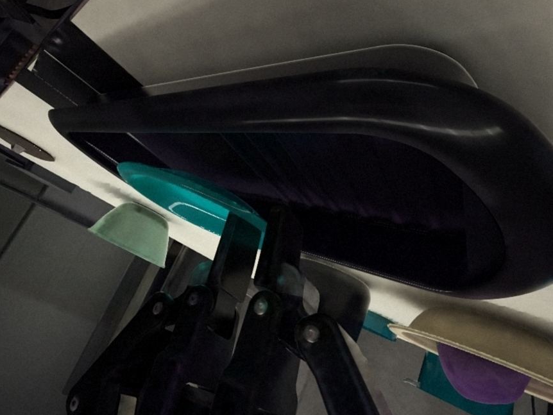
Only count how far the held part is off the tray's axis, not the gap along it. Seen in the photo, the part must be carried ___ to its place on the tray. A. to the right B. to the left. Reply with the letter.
A
